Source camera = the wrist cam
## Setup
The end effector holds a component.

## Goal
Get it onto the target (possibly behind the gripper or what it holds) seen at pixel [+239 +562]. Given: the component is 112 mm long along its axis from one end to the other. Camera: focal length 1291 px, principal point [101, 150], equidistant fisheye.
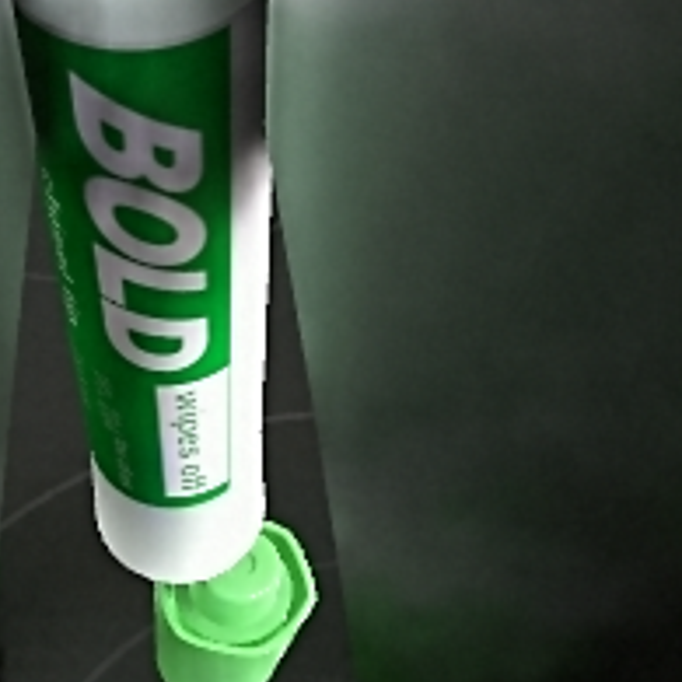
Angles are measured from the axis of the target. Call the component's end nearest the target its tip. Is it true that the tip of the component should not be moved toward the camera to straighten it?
No
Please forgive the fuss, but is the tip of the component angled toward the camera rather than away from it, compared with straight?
No
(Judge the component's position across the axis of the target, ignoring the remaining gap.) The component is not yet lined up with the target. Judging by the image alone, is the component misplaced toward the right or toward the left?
Toward the left
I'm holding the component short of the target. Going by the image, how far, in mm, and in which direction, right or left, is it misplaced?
8.0 mm, left
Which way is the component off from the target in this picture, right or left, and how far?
Left, 8.0 mm
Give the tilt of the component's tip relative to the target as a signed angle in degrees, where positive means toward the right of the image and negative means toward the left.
+5°
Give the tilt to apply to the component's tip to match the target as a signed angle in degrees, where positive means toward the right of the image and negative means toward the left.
-5°
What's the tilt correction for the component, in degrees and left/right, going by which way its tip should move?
5° left
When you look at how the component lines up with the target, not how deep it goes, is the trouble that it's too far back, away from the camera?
Yes
